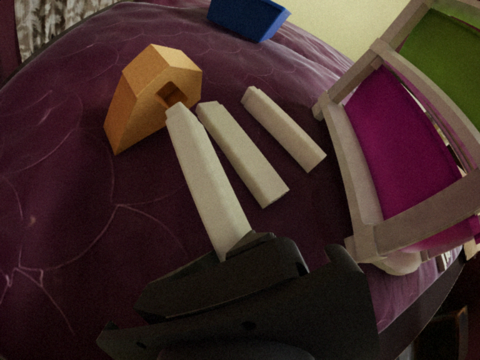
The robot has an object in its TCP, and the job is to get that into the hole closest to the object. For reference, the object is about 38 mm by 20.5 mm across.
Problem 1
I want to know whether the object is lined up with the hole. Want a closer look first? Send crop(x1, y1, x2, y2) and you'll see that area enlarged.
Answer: crop(80, 50, 330, 300)
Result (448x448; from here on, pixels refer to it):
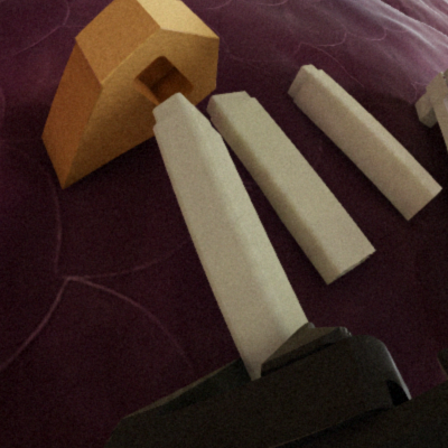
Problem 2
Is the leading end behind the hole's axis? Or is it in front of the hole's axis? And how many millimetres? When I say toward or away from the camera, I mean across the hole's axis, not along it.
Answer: In front, 0.7 mm
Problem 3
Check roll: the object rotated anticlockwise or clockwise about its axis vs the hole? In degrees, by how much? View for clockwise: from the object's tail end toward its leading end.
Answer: 0.0°
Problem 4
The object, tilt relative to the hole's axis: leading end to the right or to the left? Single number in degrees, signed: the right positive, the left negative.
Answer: 11.0
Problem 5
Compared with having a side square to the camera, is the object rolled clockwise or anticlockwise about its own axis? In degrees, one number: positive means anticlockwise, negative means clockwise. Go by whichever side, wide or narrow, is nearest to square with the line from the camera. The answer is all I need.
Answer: 17.6
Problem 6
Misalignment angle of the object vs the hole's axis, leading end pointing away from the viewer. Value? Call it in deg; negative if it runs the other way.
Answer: 4.4
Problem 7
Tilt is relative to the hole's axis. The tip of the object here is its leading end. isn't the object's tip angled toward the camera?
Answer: no
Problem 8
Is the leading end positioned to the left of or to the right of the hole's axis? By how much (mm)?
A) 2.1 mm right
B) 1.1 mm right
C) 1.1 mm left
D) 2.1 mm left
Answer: D
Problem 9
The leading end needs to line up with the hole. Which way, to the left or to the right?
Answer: Right
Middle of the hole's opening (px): (164, 85)
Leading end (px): (182, 116)
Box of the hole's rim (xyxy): [128, 53, 196, 113]
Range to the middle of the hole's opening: 20.6 cm
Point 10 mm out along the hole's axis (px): (172, 96)
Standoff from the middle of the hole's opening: 25.4 mm
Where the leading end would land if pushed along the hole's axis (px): (160, 87)
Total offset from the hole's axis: 2.2 mm
